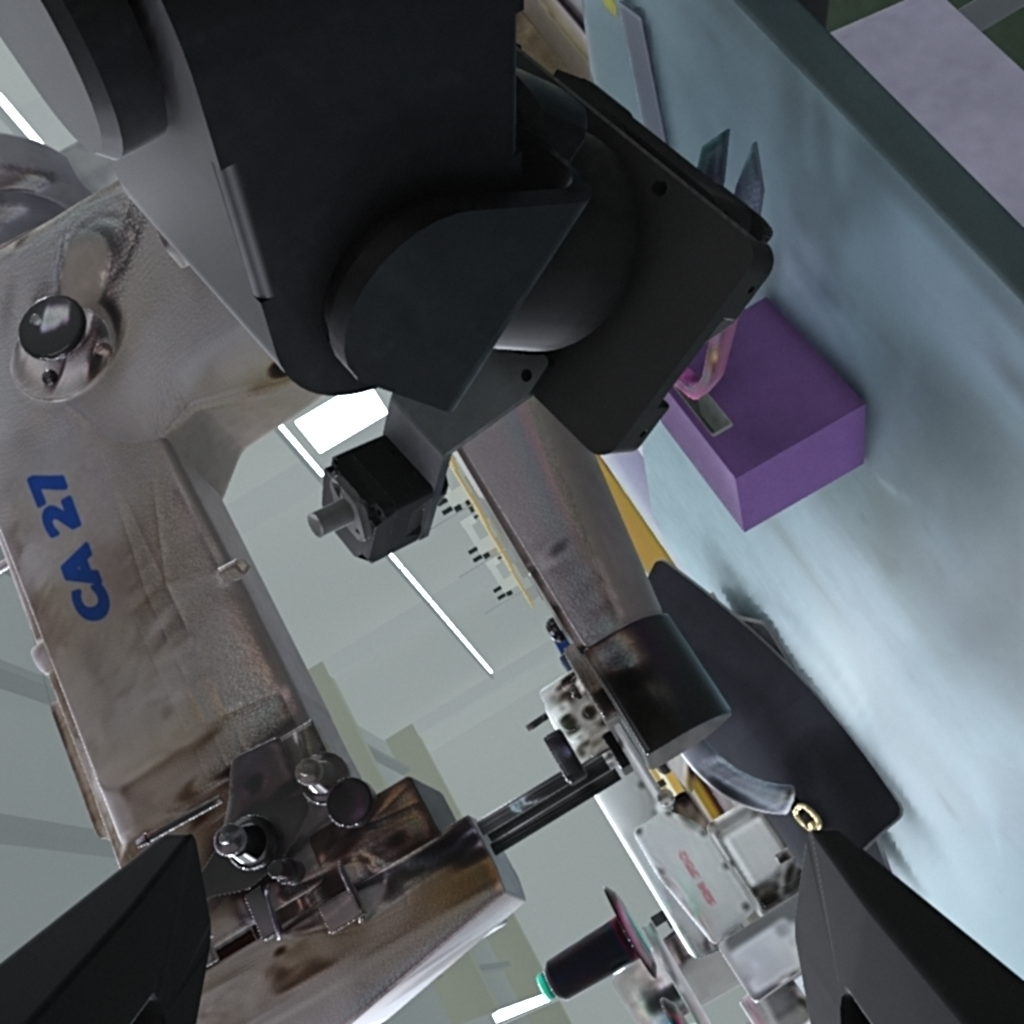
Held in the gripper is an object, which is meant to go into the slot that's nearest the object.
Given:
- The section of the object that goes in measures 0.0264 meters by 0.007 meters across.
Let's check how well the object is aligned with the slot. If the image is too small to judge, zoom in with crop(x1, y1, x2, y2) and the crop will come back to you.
crop(630, 350, 780, 500)
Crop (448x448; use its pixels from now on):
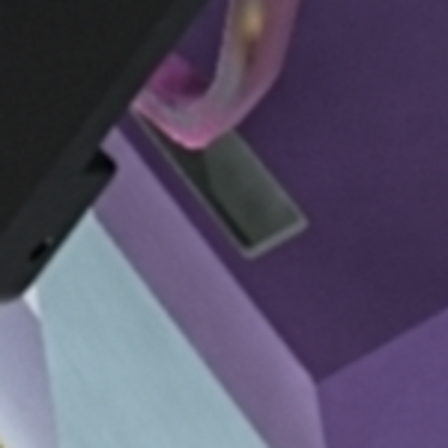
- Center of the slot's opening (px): (216, 163)
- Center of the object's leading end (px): (168, 106)
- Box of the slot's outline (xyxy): [133, 78, 302, 252]
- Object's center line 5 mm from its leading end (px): (174, 78)
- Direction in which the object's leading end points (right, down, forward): [-0.01, 0.60, 0.80]
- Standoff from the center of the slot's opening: 19 mm
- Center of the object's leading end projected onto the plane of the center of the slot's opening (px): (186, 192)
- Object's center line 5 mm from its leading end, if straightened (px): (163, 82)
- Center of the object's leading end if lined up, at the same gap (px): (199, 76)
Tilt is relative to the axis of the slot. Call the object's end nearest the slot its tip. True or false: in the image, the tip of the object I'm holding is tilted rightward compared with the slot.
False
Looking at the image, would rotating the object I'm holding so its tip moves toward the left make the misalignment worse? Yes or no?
Yes
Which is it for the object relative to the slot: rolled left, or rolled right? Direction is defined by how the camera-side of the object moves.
Right
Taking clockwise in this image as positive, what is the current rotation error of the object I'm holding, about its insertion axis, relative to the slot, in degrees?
-13.4°
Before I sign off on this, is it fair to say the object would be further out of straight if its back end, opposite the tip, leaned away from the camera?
Yes
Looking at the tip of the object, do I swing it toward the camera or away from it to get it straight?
Away
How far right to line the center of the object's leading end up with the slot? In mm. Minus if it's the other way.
4
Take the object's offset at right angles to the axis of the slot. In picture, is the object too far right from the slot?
No
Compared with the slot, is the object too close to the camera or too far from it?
Too close
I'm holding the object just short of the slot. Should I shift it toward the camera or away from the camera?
I should shift it away from the camera.
